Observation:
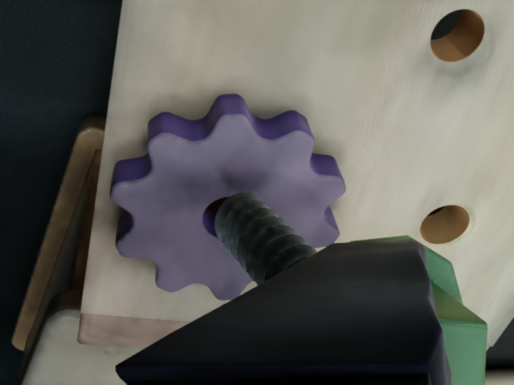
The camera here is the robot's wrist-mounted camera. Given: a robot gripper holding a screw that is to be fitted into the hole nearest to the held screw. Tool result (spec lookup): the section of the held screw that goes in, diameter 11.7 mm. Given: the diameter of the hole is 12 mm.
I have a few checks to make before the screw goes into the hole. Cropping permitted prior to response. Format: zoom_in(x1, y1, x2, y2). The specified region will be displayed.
zoom_in(100, 80, 350, 330)
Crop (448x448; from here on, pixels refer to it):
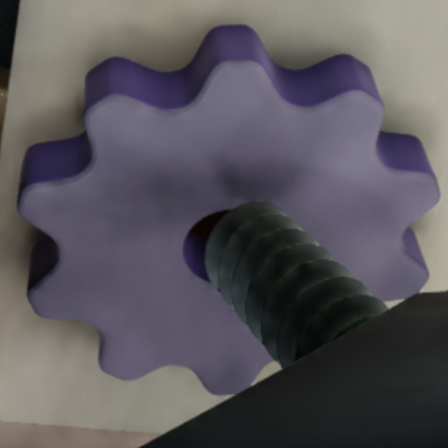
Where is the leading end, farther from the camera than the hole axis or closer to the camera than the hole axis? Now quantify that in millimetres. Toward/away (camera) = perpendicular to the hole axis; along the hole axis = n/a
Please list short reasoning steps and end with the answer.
Leading end at [246, 240], hole at [231, 248]
Gap along the axis ≈ 7.7 mm
Pushed straight in, it lands at [240, 200]
Its miss has a component of 46.9 px closer to the camera
Scale that way ≈ 6.41 px/mm
Offset = 46.9 / 6.41 = 7.3 mm
Answer: 7.3 mm closer
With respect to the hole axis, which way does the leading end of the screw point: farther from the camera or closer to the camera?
farther
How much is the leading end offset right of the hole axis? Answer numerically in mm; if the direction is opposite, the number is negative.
1.9
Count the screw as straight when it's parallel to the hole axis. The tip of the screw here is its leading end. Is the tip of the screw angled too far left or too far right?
Too far left
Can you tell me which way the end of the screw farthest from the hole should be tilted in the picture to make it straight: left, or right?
Left
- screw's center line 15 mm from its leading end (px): [301, 297]
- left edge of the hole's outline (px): [183, 256]
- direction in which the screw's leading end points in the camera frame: [-0.41, -0.37, 0.84]
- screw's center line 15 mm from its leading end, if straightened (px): [260, 329]
